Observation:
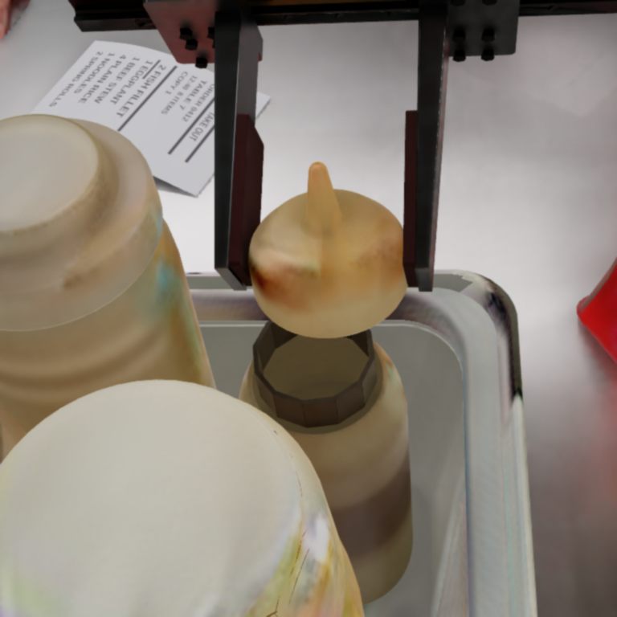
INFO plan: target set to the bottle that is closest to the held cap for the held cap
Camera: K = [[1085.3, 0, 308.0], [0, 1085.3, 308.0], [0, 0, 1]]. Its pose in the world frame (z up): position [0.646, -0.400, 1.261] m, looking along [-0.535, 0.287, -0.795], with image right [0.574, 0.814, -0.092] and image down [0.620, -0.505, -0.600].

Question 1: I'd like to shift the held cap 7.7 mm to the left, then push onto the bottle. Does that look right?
No. Swing the held cap's top 5 deg nearer to the camera, pivoting on its lower end. Then make that move, and slide it straight on.

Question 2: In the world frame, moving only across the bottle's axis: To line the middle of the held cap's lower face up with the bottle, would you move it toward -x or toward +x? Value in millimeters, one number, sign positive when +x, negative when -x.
-3.9

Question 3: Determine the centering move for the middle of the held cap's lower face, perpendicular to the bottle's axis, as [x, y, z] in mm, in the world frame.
[-3.9, -6.7, 0.0]

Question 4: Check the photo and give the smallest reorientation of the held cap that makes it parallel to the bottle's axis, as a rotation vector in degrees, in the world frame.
[2, 4, 0]
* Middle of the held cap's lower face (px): (331, 280)
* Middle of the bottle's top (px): (313, 351)
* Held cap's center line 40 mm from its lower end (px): (317, 169)
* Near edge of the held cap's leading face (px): (339, 339)
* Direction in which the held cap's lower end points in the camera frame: [0.10, 0.66, 0.74]
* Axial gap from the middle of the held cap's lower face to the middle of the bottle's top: 32.2 mm
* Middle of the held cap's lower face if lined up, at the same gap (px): (302, 284)
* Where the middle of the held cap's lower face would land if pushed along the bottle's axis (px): (339, 348)
